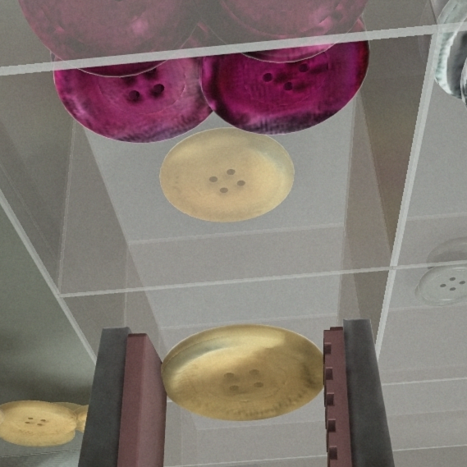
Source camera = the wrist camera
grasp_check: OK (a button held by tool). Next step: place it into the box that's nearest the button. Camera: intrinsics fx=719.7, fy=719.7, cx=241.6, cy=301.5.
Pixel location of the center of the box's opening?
(236, 347)

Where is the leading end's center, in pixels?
(243, 368)

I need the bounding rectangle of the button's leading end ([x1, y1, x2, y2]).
[161, 320, 325, 407]

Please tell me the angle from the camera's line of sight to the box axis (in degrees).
63

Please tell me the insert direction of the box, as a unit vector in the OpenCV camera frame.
[-0.05, -0.86, 0.51]

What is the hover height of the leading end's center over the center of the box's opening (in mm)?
8

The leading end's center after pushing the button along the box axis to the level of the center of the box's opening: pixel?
(241, 328)

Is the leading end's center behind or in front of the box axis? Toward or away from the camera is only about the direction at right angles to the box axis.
in front

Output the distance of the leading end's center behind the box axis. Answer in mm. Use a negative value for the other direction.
-8

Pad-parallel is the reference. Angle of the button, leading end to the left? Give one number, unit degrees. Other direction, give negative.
3

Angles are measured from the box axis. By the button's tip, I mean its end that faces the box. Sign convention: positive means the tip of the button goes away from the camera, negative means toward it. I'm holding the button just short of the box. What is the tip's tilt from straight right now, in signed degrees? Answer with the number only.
6

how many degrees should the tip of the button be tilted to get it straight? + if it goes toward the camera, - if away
+6°
